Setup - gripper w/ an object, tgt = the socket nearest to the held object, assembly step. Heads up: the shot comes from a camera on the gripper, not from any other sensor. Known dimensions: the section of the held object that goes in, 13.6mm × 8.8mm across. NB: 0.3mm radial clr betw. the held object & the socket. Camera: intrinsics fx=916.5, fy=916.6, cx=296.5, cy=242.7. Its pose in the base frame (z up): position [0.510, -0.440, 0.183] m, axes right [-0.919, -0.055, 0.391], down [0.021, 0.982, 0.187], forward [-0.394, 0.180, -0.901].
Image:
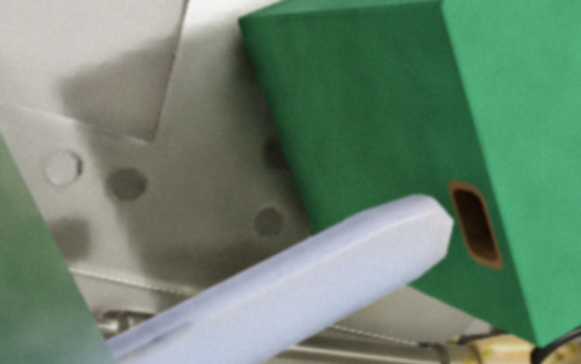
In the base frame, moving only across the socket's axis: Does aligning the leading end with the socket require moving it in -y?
no
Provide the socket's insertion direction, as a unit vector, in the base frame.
[-0.91, -0.42, 0.00]
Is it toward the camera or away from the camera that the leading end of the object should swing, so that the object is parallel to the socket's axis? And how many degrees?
0.2° away
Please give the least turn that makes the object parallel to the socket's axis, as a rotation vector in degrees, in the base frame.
[0, 0, -1]
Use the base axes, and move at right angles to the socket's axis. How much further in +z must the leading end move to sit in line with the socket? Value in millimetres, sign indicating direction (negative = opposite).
-5.9
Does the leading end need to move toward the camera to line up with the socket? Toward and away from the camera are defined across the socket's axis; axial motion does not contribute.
no
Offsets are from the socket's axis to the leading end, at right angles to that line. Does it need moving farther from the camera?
Yes.
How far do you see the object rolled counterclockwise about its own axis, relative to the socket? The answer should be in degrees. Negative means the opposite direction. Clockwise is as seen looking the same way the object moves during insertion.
0.9
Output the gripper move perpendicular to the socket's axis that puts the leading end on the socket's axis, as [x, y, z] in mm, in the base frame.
[-3.0, 6.7, -5.9]
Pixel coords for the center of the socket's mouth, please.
[475, 225]
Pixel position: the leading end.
[444, 213]
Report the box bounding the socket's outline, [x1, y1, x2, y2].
[453, 188, 497, 261]
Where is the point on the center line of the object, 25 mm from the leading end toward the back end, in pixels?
[320, 278]
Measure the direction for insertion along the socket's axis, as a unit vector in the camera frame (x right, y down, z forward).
[0.86, -0.43, 0.28]
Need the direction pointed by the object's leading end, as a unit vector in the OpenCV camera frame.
[0.85, -0.44, 0.28]
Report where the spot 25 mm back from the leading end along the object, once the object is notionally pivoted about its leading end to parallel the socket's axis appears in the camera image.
[320, 277]
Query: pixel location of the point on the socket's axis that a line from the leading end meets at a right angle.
[437, 244]
